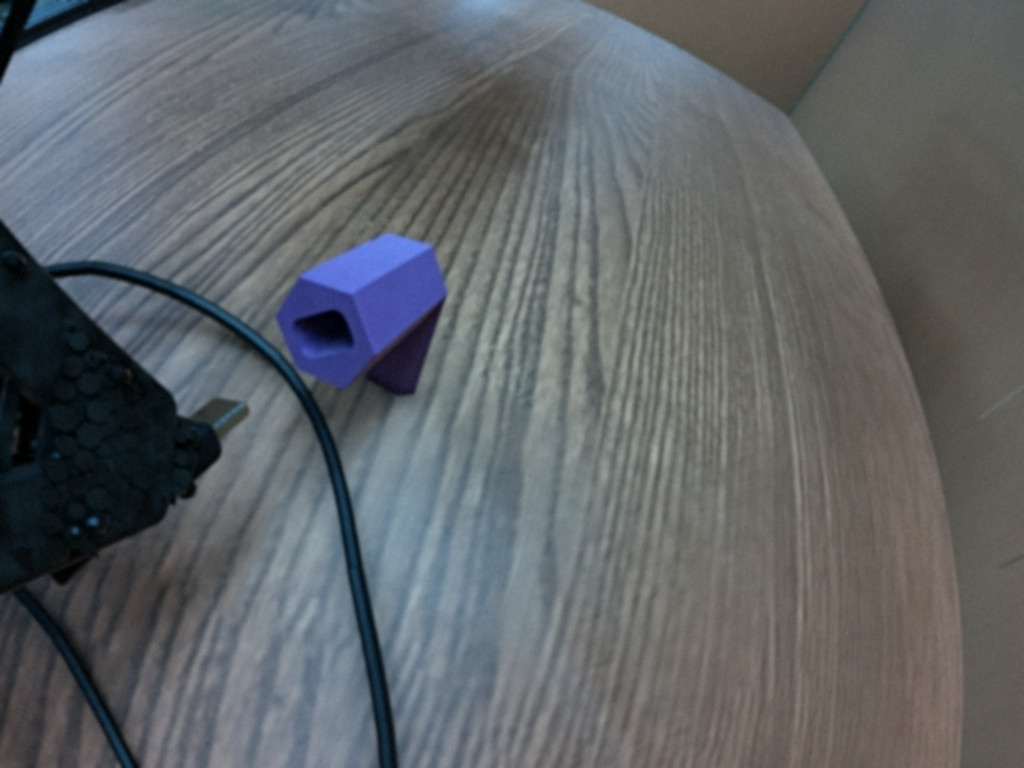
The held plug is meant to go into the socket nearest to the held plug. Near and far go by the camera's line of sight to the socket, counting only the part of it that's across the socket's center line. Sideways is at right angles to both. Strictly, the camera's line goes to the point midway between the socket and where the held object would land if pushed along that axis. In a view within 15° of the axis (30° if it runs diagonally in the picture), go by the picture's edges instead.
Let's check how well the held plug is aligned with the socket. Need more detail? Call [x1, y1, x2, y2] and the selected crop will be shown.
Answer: [150, 240, 370, 460]
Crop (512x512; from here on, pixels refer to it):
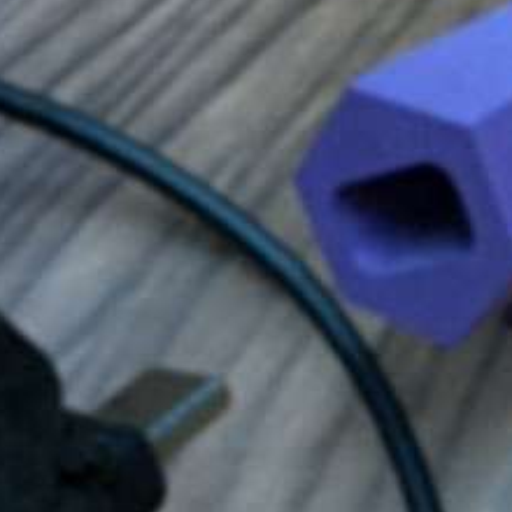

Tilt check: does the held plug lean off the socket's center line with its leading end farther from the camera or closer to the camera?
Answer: closer

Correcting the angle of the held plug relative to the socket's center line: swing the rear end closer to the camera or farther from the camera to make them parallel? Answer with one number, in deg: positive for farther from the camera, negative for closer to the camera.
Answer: -4

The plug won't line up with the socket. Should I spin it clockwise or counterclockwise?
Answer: Spin it 11° counterclockwise.

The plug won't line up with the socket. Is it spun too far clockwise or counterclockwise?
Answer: It's spun 11° too far clockwise.

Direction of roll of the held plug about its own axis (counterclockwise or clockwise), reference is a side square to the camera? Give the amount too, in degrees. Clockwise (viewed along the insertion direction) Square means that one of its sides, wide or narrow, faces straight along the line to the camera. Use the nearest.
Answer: clockwise, 27°
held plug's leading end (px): [196, 381]
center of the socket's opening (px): [400, 220]
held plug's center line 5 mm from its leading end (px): [141, 425]
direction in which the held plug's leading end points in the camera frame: [0.33, -0.49, 0.80]
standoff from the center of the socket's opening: 23.8 mm
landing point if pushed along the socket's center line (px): [402, 226]
